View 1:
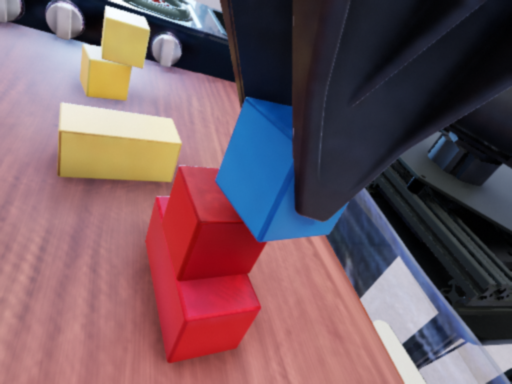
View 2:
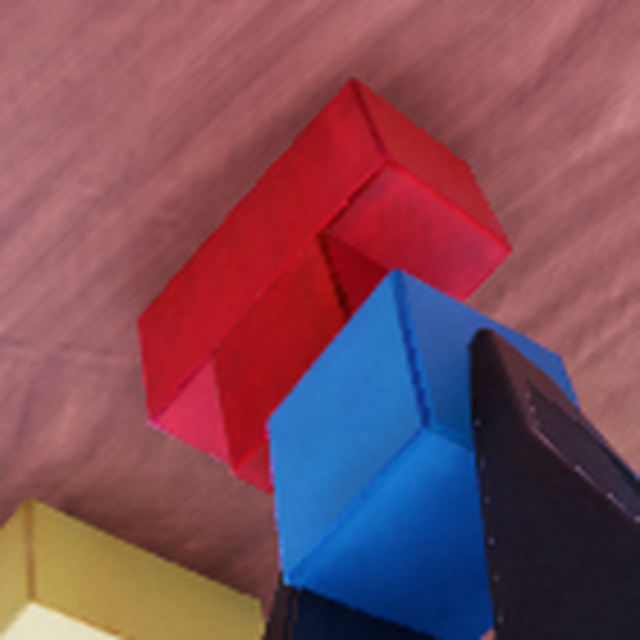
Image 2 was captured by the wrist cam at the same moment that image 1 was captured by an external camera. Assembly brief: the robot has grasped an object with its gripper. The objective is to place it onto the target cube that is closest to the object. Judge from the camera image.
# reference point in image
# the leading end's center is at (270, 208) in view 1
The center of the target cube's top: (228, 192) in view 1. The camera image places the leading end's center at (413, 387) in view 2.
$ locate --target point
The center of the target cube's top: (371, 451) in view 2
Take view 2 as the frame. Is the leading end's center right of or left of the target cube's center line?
Right

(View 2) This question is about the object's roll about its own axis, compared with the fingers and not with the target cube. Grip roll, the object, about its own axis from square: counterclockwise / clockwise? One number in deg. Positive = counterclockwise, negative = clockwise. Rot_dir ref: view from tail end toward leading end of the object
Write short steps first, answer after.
Across its leading end, its midline runs from (349, 457) to (482, 310)
Square in the fingers, that would run from (341, 453) to (490, 315)
So it's rolled about 6° counterclockwise
Answer: 6

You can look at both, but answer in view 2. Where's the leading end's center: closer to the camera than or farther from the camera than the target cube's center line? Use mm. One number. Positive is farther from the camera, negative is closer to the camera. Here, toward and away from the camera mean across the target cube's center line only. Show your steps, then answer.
View 2: leading end at (413, 387), target cube at (371, 451)
View 1: leading end at (270, 208), target cube at (228, 192)
Let g be the gap along the axis, d the offset away from view 2's camera, and s the offset to the right in view 2
s ≈ 8.3 mm
In view 2 it looks -6.4 mm out along the axis: 0.68 g + 0.73 d - 0.02 s = -6.4
In view 1 it looks 14.3 mm across the axis (right is positive): -1.0 d - 0.03 s = 14.3
Solving: g = 6.5 mm, d = -14.5 mm
Answer: -14.5

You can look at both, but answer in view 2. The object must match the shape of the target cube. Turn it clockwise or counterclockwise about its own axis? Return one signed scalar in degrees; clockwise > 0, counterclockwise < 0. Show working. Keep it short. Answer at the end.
Across its leading end, its midline runs from (349, 457) to (482, 310)
Matched to the target cube, that would run from (340, 453) to (491, 316)
So it's rolled about 6° counterclockwise
Answer: 6

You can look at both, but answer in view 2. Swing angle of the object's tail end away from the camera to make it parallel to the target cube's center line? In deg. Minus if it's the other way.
-1

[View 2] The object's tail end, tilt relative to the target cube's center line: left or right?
Left

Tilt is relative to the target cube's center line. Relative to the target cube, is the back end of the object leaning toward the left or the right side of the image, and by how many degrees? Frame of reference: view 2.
Toward the left side, 5 degrees
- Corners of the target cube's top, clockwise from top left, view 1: (177, 163), (251, 169), (281, 222), (198, 223)
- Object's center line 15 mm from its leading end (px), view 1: (289, 168)
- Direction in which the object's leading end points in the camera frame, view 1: [-0.35, 0.81, 0.47]
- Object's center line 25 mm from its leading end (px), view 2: (445, 524)
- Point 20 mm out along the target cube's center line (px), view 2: (403, 549)
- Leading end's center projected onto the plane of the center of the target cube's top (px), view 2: (402, 357)
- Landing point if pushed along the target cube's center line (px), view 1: (263, 222)
